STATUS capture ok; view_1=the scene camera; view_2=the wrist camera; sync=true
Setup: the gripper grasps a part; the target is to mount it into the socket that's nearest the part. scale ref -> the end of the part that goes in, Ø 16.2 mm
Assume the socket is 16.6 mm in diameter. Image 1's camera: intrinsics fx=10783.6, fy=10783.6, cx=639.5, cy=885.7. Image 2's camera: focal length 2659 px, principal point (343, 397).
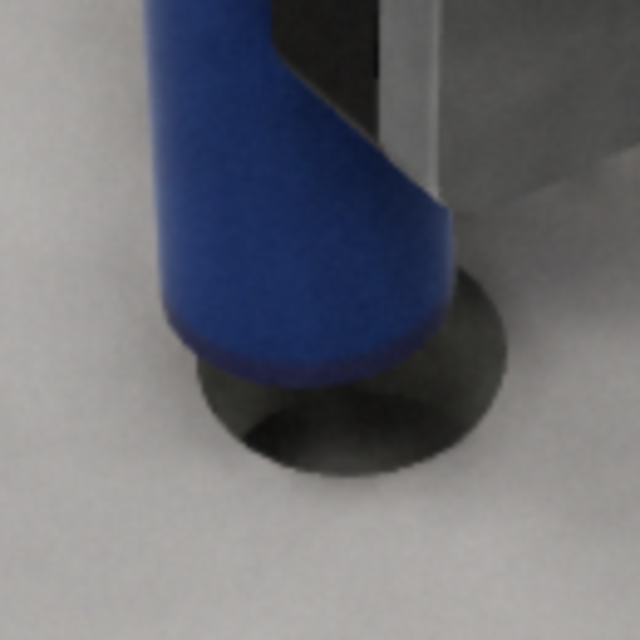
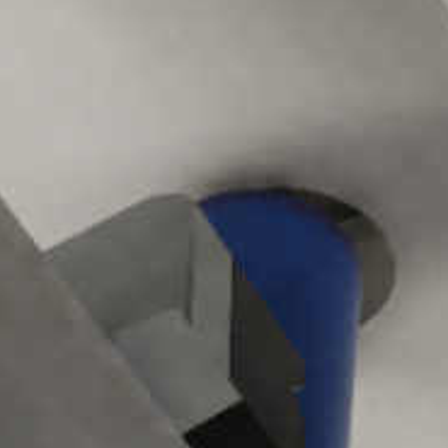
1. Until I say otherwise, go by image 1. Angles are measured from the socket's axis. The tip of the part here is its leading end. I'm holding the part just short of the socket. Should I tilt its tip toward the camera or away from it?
Away from the camera.
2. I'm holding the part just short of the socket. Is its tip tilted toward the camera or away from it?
Toward the camera.
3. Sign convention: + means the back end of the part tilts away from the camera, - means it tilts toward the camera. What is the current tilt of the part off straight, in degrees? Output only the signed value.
+7
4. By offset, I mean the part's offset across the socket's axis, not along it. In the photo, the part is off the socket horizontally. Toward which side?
The left side
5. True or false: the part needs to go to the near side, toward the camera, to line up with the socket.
True
